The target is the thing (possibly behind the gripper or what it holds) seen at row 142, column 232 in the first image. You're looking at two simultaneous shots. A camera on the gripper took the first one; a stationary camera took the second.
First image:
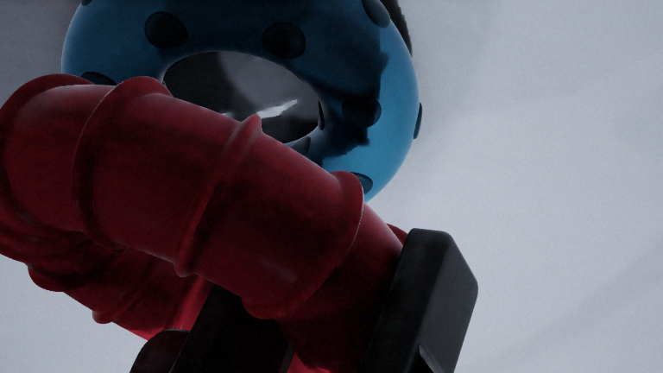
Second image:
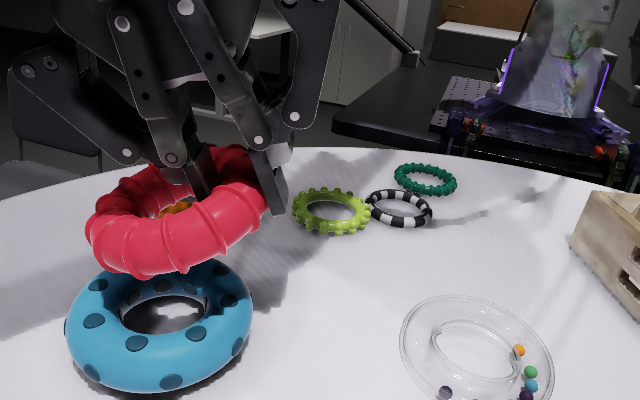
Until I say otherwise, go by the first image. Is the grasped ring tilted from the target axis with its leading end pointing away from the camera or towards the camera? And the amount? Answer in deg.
15.8 deg towards
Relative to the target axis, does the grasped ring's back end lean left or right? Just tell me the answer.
left
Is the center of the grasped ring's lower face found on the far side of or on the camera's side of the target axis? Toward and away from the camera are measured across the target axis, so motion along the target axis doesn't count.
camera's side
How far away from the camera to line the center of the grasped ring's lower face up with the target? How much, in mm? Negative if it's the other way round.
19.6
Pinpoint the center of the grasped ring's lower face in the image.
(229, 201)
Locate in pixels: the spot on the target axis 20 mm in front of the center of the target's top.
(218, 200)
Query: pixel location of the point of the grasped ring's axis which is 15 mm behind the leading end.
(198, 262)
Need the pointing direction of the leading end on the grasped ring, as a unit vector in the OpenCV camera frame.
[0.36, -0.82, 0.45]
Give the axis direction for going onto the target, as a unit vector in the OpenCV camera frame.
[0.08, -0.75, 0.66]
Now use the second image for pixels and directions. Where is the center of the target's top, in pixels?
(163, 291)
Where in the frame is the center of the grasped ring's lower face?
(193, 225)
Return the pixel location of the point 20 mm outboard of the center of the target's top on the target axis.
(161, 261)
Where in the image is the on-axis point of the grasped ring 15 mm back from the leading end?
(182, 202)
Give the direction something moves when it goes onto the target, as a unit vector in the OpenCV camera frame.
[-0.11, 0.87, 0.48]
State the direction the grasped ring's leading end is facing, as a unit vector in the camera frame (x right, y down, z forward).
[0.24, 0.82, 0.53]
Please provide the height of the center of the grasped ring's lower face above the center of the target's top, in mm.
35.3
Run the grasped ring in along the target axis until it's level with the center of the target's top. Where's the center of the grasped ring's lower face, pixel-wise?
(195, 277)
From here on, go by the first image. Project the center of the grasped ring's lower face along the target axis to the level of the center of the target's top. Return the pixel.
(254, 91)
